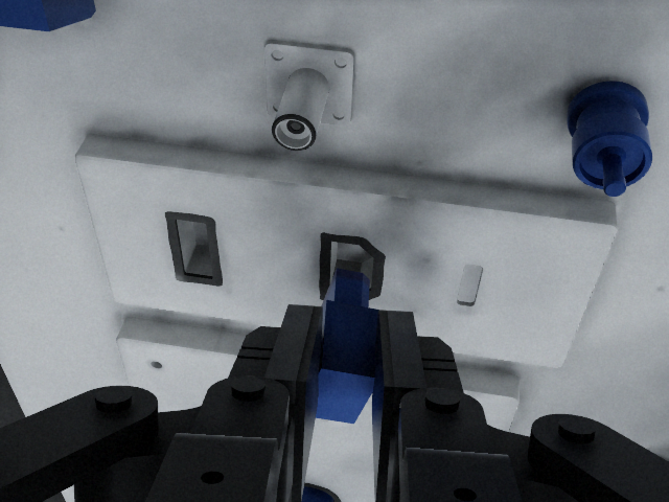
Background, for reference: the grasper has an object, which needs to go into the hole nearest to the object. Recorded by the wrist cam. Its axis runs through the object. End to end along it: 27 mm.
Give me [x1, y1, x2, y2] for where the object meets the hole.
[180, 150, 460, 430]
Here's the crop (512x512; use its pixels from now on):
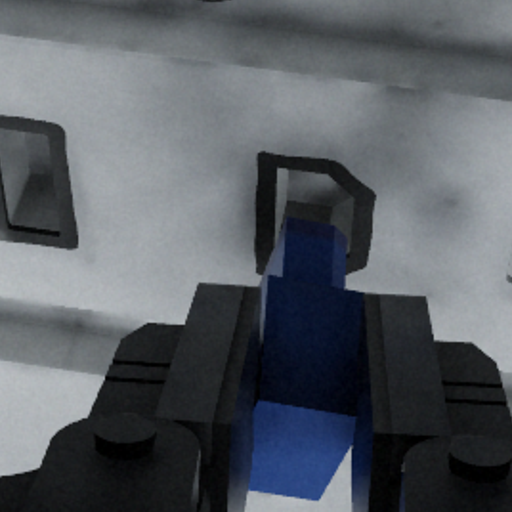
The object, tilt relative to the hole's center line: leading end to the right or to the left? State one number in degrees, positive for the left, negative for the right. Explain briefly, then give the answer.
Leading end at x=302, y=260
20 mm back along its center line: x=293, y=402
If it were straight, that would be at x=275, y=392
The difference has a component of 19.4 px to the right
At about 8.71 px/mm, that's 19.4 / 8.71 = 2.2 mm
Its back end leans asin(2.2 / 20) = 6° that way, so its leading end points to the left
=> 6
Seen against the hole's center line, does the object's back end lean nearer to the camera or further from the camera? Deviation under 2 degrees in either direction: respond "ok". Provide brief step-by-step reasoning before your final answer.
If it were straight, the object would be seen about 50° from end-on
It's seen about 55° from end-on
Its back end leans 55 - 50 = 5° further from the camera, so its leading end points nearer to the camera
=> Further
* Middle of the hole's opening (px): x=312, y=223
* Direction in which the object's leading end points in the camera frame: [0.06, -0.79, 0.62]
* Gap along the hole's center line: 6.6 mm
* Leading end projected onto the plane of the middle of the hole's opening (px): x=310, y=221
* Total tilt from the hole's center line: 8 degrees
